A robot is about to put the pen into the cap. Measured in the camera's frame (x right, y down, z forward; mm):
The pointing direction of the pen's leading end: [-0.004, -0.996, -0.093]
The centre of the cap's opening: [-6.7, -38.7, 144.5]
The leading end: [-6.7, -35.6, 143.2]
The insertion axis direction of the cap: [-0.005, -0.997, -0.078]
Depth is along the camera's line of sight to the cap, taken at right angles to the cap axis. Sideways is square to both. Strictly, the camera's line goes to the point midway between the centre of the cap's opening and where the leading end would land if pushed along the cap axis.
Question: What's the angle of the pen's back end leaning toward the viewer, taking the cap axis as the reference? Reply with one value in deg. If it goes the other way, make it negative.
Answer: -1
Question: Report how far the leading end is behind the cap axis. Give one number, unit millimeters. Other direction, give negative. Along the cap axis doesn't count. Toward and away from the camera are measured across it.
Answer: -2
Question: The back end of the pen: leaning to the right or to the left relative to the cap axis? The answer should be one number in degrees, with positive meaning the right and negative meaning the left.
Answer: 0
